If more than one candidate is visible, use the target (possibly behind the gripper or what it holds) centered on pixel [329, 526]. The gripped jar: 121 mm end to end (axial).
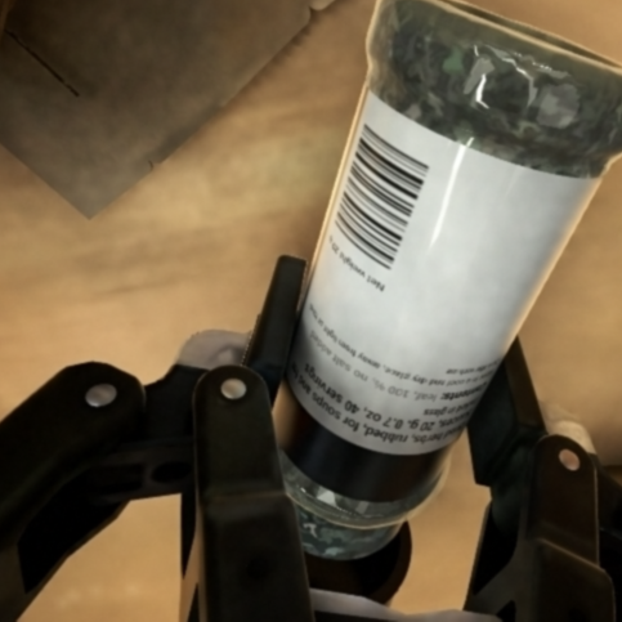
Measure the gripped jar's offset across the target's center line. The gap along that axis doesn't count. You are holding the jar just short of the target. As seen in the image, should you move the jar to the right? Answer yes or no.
Yes
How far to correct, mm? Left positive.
-3 mm
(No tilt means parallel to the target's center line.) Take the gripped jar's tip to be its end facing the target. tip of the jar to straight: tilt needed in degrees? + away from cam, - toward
-2°
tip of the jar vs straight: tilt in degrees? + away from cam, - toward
+2°
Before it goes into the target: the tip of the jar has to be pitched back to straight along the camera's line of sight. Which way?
Toward the lens
